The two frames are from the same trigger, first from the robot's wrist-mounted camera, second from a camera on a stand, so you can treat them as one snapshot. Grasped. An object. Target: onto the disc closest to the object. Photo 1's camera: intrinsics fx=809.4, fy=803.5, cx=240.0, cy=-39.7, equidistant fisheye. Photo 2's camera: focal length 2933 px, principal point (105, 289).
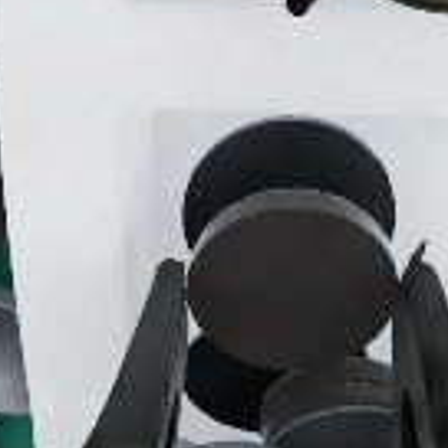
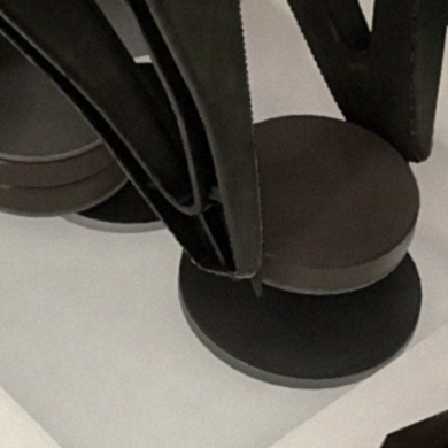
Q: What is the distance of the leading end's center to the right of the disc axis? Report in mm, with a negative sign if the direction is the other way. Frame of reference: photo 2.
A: -0.1
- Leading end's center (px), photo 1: (292, 272)
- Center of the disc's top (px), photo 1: (290, 222)
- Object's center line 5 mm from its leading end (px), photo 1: (292, 289)
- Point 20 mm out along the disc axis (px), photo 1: (292, 286)
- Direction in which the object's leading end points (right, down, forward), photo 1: [0.05, -0.25, 0.97]
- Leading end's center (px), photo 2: (309, 217)
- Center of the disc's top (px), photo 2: (300, 281)
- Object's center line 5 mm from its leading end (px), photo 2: (313, 196)
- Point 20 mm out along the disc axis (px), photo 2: (312, 200)
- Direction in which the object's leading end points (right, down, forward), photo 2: [-0.07, 0.66, 0.75]
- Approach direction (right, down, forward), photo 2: [-0.05, 0.65, 0.75]
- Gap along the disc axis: 15.7 mm
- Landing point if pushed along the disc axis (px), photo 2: (299, 280)
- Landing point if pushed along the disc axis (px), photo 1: (290, 222)
